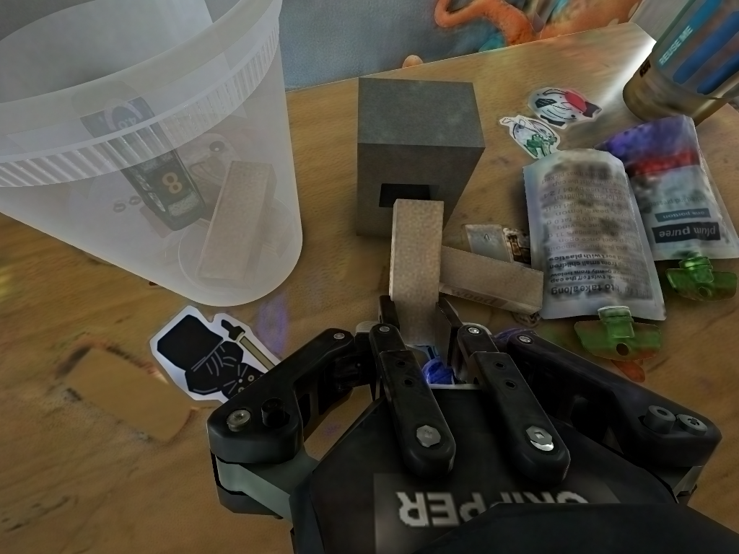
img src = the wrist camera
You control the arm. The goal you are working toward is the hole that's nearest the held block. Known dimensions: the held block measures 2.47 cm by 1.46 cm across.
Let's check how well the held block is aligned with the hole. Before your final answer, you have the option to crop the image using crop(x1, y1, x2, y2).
crop(310, 130, 530, 350)
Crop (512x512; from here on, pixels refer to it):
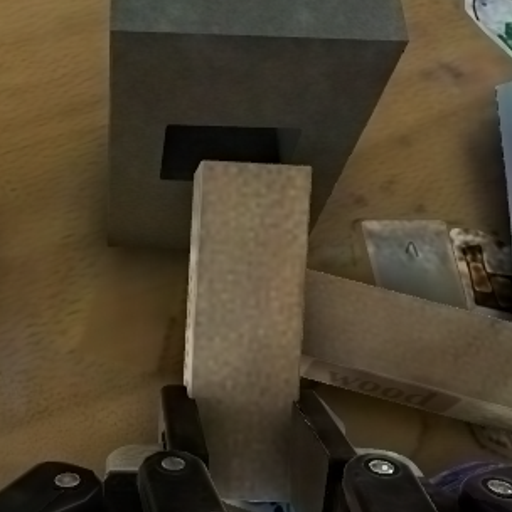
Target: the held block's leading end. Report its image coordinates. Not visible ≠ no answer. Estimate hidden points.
(250, 169)
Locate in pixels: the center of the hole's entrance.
(227, 155)
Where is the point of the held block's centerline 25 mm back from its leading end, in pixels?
(245, 277)
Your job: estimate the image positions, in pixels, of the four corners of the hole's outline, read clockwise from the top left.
(166, 124), (303, 128), (281, 183), (159, 180)
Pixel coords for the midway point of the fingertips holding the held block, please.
(232, 425)
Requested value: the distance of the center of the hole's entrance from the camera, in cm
17.3 cm
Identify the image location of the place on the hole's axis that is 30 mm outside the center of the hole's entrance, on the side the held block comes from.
(234, 268)
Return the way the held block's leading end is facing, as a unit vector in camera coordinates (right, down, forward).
[0.05, -1.00, -0.04]
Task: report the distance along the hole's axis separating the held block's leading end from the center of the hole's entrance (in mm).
5
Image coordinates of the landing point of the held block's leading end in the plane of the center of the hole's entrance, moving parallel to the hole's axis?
(249, 152)
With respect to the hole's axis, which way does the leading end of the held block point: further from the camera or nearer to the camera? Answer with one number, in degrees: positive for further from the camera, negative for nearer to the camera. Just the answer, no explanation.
-24
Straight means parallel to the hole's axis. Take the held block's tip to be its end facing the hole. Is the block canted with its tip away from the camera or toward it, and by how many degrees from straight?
Tip toward the camera, 24°
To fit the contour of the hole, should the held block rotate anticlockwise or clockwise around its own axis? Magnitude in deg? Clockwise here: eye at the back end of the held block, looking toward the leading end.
0°
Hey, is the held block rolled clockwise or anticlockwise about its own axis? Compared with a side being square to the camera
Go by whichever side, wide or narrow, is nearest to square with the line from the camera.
Clockwise
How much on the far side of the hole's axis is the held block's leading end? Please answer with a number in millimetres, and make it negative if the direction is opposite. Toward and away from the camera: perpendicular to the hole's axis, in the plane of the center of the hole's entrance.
0
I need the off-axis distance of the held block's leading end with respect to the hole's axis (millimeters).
5
